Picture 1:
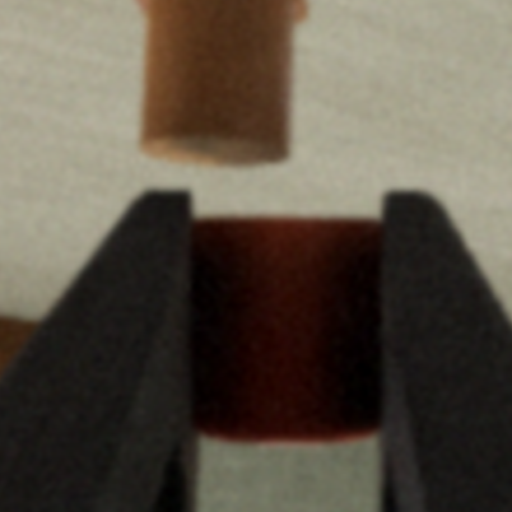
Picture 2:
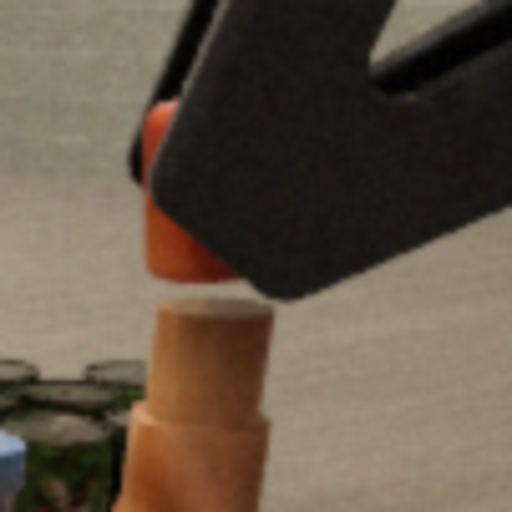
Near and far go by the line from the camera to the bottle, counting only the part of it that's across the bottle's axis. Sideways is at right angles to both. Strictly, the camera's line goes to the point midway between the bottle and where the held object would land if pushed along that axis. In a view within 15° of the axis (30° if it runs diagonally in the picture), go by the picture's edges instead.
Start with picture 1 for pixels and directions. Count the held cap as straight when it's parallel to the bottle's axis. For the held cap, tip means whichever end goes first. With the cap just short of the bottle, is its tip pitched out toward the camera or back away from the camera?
Out toward the camera
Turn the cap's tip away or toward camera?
away
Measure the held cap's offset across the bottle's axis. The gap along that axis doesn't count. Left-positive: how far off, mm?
-4.5 mm
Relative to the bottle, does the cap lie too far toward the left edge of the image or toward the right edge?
It lies too far toward the right edge.
